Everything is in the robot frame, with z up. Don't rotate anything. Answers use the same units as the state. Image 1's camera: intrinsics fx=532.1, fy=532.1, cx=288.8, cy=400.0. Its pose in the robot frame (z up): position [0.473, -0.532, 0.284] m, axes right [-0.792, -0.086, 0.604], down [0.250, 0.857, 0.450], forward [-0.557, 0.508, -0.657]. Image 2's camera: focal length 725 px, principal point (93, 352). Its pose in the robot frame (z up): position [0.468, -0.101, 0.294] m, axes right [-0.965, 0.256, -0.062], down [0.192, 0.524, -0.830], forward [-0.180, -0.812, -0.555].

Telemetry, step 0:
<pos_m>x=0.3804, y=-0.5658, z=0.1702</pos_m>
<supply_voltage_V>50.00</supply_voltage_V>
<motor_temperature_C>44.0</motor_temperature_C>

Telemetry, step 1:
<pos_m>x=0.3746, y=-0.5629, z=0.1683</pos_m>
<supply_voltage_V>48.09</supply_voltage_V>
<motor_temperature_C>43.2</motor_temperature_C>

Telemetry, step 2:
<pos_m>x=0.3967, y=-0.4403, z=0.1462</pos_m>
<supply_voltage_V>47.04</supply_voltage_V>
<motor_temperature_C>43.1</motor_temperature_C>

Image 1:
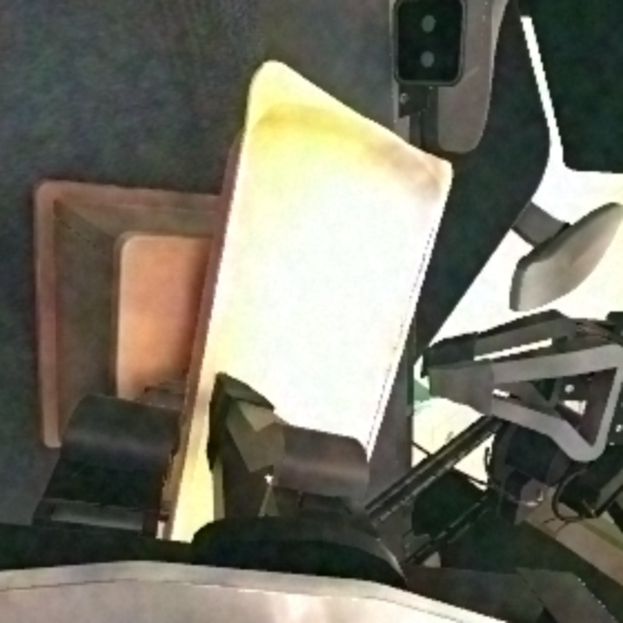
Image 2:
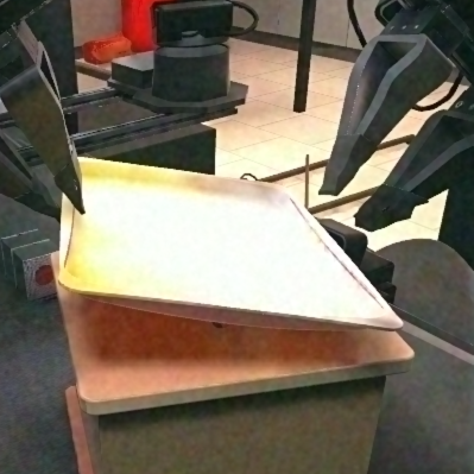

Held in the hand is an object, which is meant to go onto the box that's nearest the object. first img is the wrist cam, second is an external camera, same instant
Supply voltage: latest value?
47.04 V
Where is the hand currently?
x=0.3967, y=-0.4403, z=0.1462
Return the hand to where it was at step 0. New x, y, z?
x=0.3804, y=-0.5658, z=0.1702
